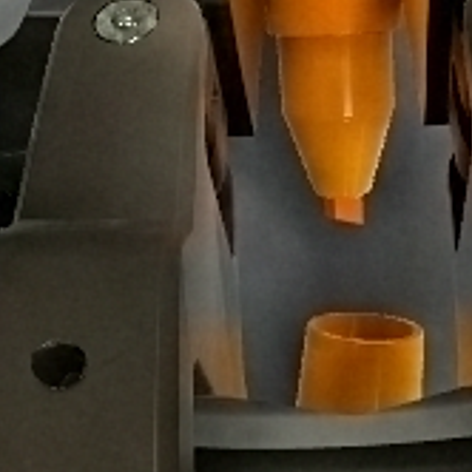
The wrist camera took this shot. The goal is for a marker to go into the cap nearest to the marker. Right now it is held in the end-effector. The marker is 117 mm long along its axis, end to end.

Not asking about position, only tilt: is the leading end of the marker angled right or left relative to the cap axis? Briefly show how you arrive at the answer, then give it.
Leading end at [348, 226]
20 mm back along its center line: [340, 77]
If it were straight, that would be at [359, 75]
The difference has a component of 18.6 px left
At about 7.88 px/mm, that's 18.6 / 7.88 = 2.4 mm
Its tail end leans asin(2.4 / 20) = 7° that way, so its leading end points right
=> Right
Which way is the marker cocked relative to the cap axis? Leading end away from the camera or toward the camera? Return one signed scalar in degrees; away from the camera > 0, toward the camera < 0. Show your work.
If it were straight, the marker would be seen about 81° from end-on
It's seen about 71° from end-on
Its tail end leans 81 - 71 = 10° toward the camera, so its leading end points away from the camera
=> 10
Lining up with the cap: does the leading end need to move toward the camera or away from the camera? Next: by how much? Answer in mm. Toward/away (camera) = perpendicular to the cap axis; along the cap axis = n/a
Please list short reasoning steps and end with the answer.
Leading end at [348, 226], cap at [365, 326]
Gap along the axis ≈ 16.0 mm
Pushed straight in, it lands at [339, 341]
Its miss has a component of 16.4 px toward the camera
Scale that way ≈ 2.0 px/mm
Offset = 16.4 / 2.0 = 8.2 mm
=> 8.2 mm away
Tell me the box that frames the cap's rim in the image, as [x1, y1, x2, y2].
[316, 314, 415, 340]
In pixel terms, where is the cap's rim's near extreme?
[365, 340]
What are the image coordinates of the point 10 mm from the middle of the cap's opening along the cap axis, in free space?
[370, 260]
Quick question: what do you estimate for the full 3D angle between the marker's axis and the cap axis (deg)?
12
